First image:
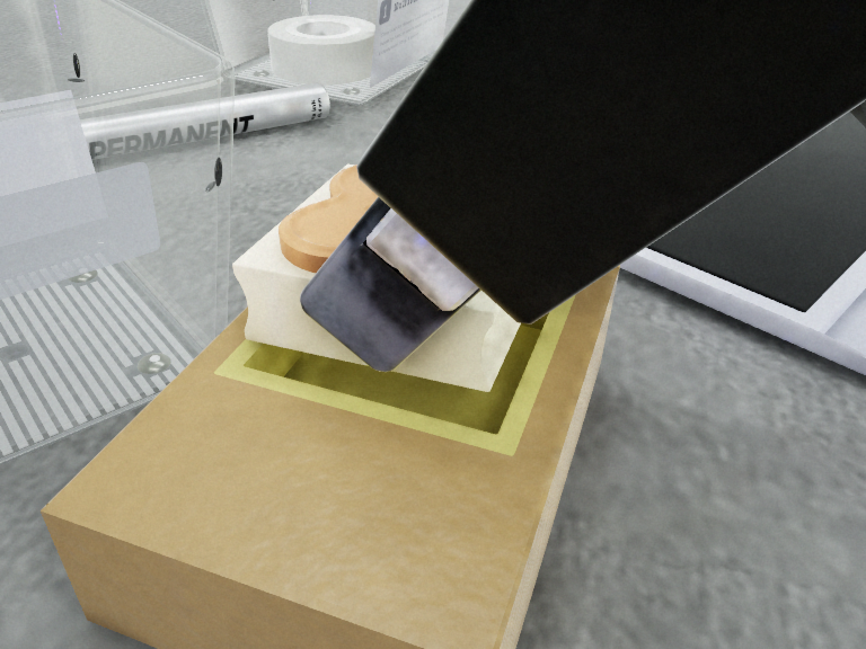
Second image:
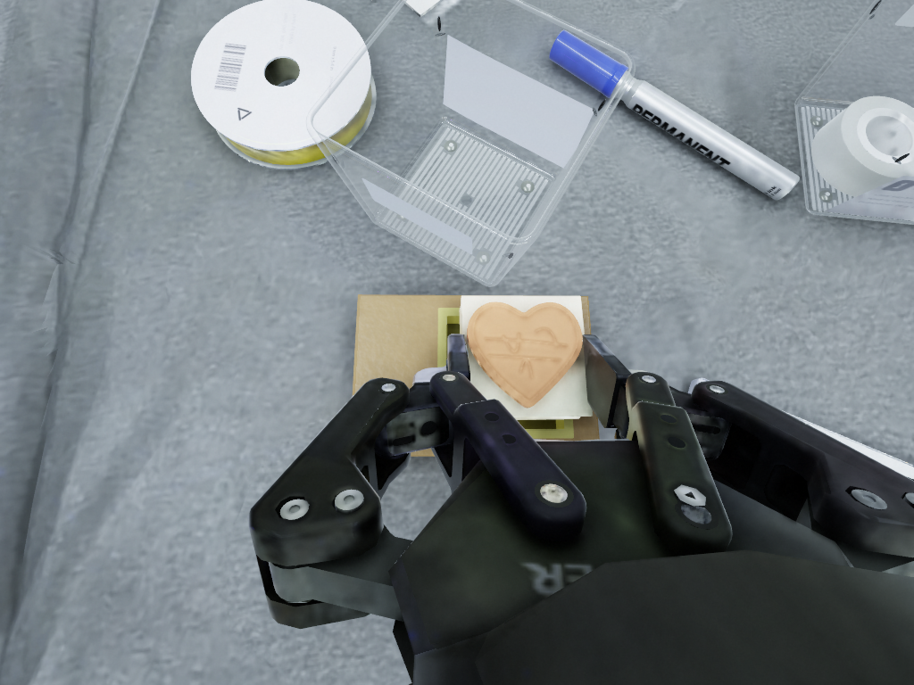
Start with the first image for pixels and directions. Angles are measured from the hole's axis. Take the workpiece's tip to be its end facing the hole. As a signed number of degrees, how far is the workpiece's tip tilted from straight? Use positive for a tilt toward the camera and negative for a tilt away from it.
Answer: +2°

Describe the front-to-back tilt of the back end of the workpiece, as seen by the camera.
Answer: Leaning away from the camera

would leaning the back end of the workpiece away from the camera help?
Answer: no

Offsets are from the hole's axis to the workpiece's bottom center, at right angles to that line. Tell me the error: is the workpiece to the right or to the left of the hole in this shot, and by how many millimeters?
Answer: To the left, 1 millimeter

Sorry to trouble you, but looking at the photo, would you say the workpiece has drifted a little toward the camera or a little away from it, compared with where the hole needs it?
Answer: away

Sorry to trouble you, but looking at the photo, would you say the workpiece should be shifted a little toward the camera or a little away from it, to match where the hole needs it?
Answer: toward

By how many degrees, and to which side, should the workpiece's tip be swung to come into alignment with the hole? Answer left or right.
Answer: 2 degrees, left

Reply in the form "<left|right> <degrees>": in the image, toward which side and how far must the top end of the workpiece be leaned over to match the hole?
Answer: right 2

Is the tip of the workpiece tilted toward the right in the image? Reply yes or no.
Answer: yes
